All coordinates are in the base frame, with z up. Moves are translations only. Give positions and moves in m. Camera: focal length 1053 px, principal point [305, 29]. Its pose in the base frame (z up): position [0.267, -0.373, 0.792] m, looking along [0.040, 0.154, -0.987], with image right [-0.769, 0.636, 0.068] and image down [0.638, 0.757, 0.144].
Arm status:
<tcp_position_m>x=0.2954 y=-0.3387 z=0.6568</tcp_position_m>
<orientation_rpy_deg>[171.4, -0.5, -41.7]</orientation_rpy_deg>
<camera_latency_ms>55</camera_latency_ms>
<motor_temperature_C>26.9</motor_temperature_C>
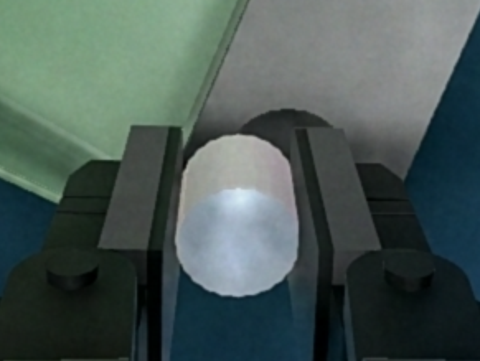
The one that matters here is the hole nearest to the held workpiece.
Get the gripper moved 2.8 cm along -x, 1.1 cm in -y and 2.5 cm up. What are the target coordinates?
x=0.2674 y=-0.3497 z=0.6818

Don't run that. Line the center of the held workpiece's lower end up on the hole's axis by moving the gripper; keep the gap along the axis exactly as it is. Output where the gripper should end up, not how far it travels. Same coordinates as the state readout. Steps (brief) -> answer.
Now at x=0.2954 y=-0.3387 z=0.6568
Move by x=-0.0054 y=0.0046 z=0.0000
x: 0.2954 - 0.0054 = 0.2900
y: -0.3387 + 0.0046 = -0.3341
z: 0.6568 + 0.0000 = 0.6568
Answer: x=0.2900 y=-0.3341 z=0.6568
